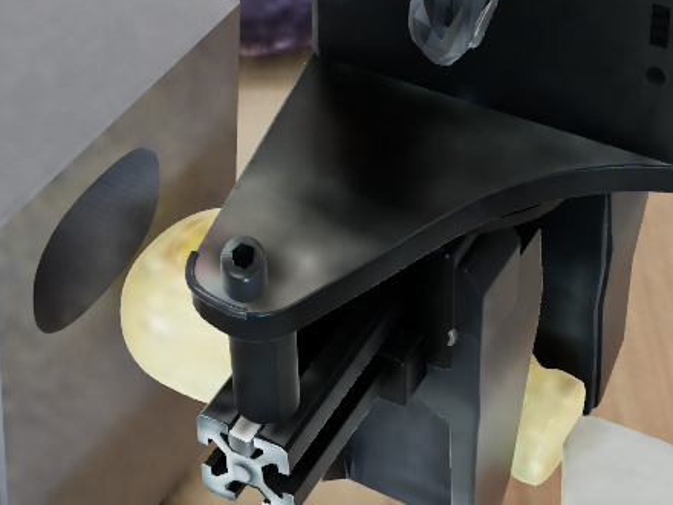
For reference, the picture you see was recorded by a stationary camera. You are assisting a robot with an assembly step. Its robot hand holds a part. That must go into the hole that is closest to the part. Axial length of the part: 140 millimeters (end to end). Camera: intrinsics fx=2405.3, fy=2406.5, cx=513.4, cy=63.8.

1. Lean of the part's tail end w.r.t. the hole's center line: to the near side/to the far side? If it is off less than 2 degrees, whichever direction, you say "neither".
neither

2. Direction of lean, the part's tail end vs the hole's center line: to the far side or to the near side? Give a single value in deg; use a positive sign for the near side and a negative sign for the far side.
-1

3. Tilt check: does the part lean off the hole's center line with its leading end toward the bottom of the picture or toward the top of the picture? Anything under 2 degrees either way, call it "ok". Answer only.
ok

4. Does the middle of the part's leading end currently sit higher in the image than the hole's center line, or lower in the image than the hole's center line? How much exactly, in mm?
1 mm lower

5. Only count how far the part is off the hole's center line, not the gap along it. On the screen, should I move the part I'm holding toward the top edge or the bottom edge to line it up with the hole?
top

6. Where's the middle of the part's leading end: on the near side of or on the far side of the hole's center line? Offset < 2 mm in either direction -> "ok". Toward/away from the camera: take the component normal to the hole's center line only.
Far side

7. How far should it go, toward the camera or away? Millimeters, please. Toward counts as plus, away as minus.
+11 mm

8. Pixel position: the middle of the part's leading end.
[140, 266]

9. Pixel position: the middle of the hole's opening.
[98, 239]

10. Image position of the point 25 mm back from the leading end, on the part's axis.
[314, 341]

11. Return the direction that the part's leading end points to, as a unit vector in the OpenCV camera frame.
[-0.89, -0.35, 0.28]

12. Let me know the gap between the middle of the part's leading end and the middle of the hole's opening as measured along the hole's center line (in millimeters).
1

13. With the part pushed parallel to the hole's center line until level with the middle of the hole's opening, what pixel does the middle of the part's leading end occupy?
[131, 262]
